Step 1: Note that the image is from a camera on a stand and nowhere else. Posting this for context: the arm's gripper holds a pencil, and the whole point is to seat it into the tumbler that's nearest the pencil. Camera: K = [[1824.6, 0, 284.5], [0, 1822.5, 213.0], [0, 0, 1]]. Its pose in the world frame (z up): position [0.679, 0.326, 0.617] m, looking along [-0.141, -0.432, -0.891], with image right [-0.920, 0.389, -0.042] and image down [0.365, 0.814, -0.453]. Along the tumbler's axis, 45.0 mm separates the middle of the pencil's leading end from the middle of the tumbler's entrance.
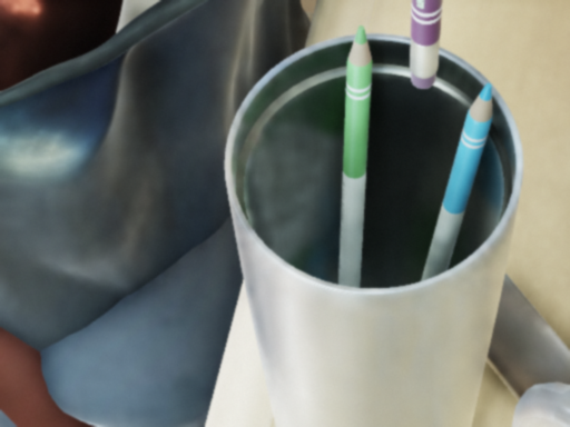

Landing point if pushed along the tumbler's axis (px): (418, 168)
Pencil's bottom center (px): (423, 80)
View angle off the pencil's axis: 31.1 deg
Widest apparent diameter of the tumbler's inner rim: 285 px
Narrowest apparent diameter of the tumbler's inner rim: 248 px
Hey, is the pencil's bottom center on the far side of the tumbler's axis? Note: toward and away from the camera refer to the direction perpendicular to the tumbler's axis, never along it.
No
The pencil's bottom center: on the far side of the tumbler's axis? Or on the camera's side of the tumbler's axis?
Camera's side
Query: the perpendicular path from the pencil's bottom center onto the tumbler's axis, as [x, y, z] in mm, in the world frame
[9.7, -7.6, 0.0]
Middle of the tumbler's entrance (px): (373, 158)
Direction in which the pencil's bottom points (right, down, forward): [0.04, 0.45, 0.89]
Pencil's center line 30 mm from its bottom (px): (426, 12)
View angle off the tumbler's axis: 28.6 deg
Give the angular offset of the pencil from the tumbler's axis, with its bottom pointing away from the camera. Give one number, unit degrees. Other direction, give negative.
0.1
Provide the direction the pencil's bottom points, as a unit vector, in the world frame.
[0.00, 0.00, -1.00]
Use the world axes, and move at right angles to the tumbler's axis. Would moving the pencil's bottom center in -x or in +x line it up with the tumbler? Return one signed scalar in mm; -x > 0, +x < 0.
-9.7
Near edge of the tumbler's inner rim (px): (369, 288)
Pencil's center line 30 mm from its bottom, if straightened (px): (426, 11)
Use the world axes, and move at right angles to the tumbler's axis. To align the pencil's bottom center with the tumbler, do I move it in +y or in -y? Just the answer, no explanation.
-y
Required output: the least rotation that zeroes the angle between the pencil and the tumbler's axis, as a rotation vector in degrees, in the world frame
[0, 0, 0]
